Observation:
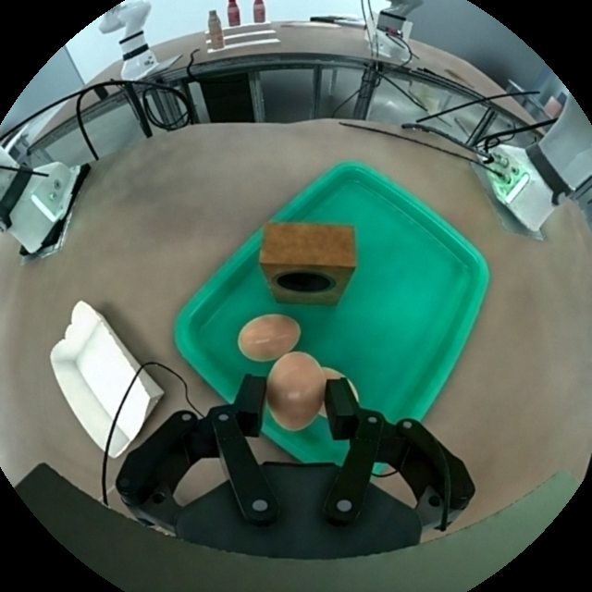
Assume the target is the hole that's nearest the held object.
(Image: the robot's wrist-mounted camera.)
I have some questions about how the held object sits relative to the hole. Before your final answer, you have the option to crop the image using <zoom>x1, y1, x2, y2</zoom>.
<zoom>200, 180, 450, 430</zoom>
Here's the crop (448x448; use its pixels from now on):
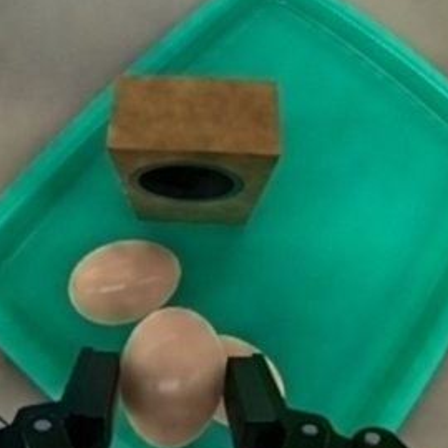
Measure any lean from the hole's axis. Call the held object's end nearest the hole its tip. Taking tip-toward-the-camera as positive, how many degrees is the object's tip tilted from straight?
6 degrees
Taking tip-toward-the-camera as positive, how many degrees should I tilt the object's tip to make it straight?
-6 degrees
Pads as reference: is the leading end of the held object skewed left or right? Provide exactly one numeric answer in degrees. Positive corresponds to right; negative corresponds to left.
2
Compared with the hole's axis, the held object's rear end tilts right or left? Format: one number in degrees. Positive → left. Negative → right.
1
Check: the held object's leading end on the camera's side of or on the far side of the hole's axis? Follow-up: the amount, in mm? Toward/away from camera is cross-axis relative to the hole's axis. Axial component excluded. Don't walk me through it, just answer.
camera's side, 2.7 mm
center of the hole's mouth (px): x=186, y=184
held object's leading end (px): x=177, y=307
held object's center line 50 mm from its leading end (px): x=168, y=425
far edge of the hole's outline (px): x=185, y=199
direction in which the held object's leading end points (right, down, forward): [0.08, -0.98, 0.18]
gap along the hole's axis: 53.4 mm
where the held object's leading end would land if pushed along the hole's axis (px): x=184, y=182
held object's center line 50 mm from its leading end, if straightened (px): x=170, y=428
